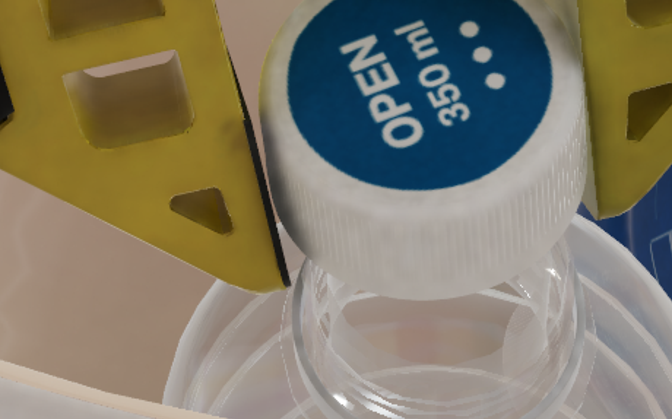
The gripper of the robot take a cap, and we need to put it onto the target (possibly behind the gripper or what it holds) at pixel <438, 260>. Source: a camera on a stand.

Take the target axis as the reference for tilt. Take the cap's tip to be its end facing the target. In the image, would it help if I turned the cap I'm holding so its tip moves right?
No
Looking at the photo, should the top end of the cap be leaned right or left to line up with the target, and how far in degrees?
Right, 3°
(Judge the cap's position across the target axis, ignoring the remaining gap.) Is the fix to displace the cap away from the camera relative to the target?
No
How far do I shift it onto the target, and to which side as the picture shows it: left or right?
1.2 mm to the right
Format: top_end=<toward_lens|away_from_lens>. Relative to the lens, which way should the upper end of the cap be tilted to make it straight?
top_end=toward_lens
